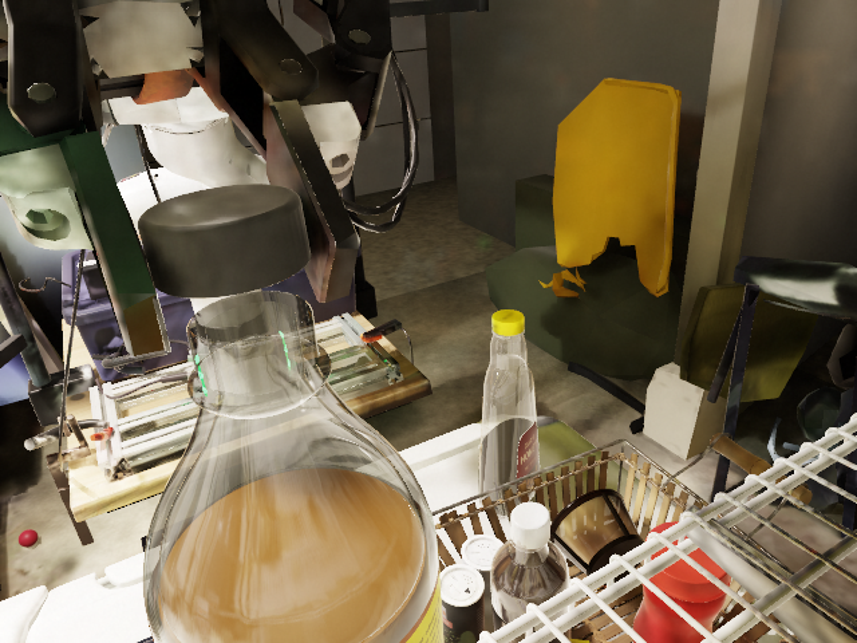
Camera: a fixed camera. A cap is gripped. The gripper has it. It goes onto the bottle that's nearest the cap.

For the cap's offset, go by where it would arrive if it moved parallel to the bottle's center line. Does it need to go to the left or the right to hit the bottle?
right
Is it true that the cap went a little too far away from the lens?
Yes
